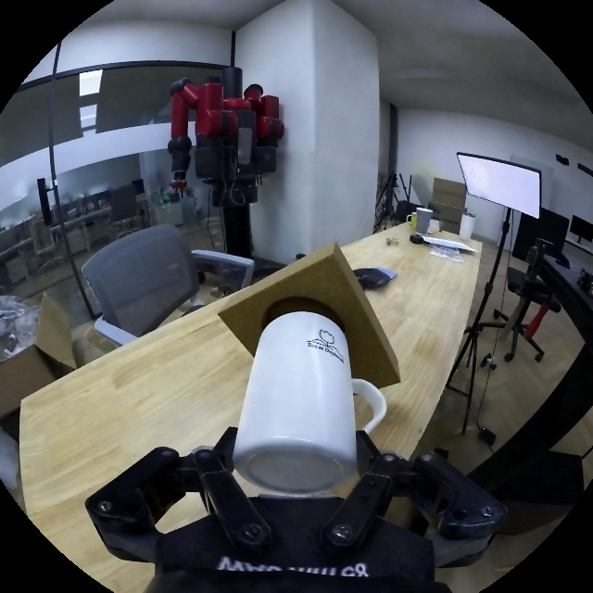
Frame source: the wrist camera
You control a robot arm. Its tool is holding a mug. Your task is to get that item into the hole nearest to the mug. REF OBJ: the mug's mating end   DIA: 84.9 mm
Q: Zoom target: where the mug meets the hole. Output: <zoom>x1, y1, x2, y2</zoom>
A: <zoom>140, 200, 450, 510</zoom>
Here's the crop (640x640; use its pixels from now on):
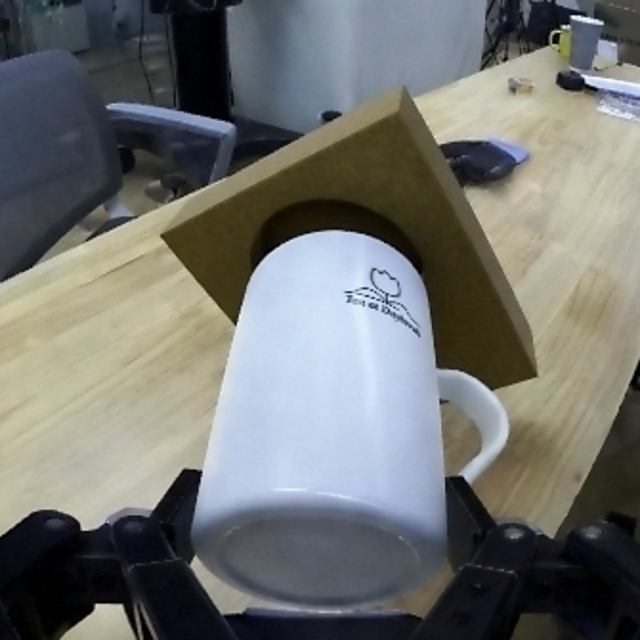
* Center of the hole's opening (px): (334, 275)
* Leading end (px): (336, 313)
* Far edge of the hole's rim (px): (318, 333)
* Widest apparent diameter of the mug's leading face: 183 px
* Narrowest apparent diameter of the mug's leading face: 151 px
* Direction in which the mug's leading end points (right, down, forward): [0.06, -0.34, 0.94]
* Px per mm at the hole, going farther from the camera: 1.5
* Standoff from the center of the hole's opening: 24.8 mm
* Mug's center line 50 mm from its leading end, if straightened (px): (312, 398)
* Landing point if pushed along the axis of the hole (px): (345, 279)

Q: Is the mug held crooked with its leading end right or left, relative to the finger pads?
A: Right

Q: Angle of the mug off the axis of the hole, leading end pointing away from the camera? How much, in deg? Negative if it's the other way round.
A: 12

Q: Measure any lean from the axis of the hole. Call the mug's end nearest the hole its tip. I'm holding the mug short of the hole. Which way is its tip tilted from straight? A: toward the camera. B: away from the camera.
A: B
